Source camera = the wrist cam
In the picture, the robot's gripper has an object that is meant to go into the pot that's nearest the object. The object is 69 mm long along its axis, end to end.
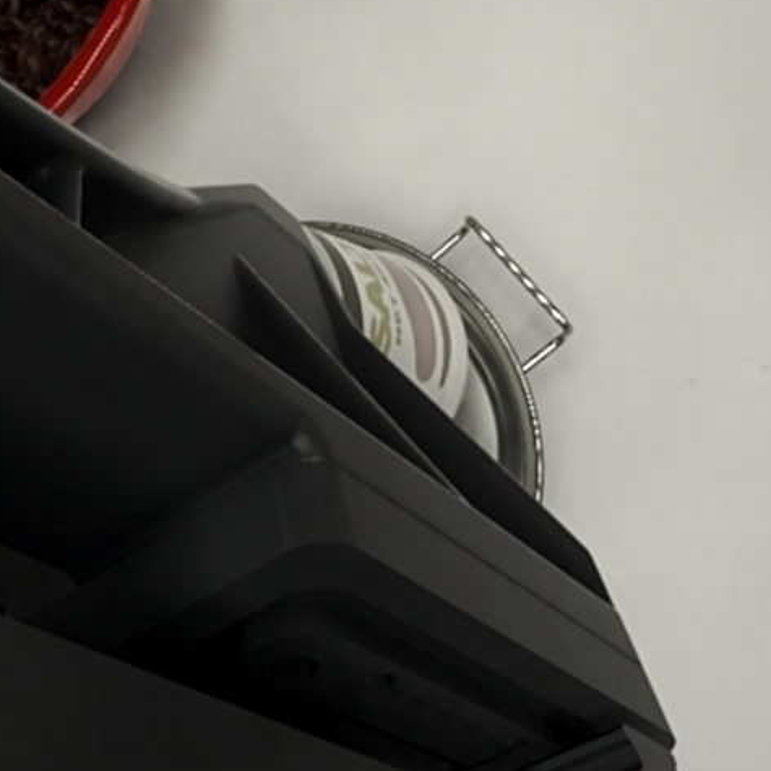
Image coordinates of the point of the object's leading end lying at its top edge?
[365, 252]
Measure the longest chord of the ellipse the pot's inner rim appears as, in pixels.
471 px
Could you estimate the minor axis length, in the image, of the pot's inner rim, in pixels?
430 px
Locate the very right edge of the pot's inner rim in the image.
[535, 452]
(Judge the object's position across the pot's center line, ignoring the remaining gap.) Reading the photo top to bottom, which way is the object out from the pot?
Toward the top
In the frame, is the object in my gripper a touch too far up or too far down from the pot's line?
up
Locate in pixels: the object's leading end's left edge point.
[270, 364]
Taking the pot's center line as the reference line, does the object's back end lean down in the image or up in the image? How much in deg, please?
up, 6°
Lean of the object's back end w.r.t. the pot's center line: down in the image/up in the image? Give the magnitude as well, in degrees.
up, 6°
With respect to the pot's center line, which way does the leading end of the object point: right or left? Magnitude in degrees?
right, 15°
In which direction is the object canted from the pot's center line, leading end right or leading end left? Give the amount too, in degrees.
right, 15°
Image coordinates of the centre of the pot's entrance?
[301, 448]
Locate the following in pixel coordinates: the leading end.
[363, 359]
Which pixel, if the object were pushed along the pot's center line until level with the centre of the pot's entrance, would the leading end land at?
[370, 360]
